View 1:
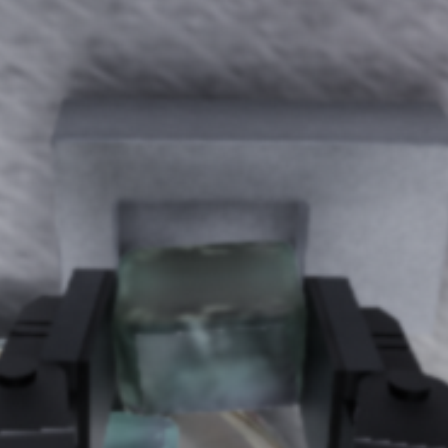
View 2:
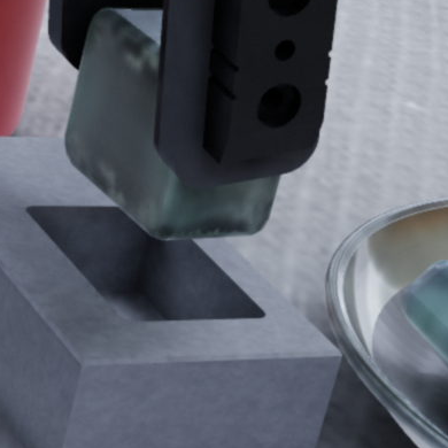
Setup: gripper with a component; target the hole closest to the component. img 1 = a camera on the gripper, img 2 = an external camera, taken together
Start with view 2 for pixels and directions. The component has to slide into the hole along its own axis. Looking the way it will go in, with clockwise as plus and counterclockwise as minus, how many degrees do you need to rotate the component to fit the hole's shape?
+5°
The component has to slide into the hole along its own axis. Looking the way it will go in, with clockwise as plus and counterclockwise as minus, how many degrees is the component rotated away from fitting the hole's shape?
-5°
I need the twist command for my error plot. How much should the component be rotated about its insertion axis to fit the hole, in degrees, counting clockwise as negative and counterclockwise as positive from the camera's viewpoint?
-5°
